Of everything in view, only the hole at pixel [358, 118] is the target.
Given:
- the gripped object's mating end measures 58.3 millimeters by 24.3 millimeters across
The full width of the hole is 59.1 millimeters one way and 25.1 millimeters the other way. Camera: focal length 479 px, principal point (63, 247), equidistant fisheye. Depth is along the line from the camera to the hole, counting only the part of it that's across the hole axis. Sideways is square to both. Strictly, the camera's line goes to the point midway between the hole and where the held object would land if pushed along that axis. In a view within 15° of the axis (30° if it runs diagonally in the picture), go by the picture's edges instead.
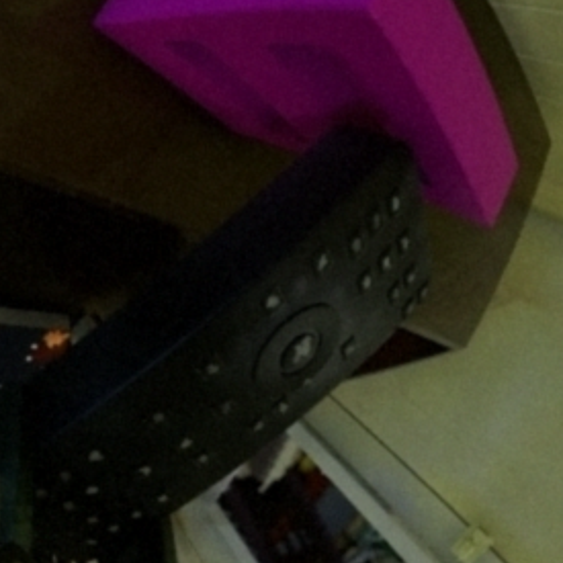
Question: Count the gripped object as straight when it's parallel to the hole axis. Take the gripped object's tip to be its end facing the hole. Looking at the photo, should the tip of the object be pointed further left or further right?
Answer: It should be pointed further left.
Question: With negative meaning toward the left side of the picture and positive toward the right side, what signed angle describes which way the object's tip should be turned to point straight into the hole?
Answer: -15°
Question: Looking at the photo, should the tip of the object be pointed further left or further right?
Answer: It should be pointed further left.
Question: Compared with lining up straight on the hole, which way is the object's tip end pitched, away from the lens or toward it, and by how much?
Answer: Away from the lens, 15°
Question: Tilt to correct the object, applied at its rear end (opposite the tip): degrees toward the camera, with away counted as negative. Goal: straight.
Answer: -15°
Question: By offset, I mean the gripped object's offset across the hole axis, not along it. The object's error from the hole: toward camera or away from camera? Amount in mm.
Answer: Away from camera, 16.1 mm.
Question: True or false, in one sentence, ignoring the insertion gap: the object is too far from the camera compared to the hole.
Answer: True, it is too far from the camera.
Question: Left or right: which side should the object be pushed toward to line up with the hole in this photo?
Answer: left
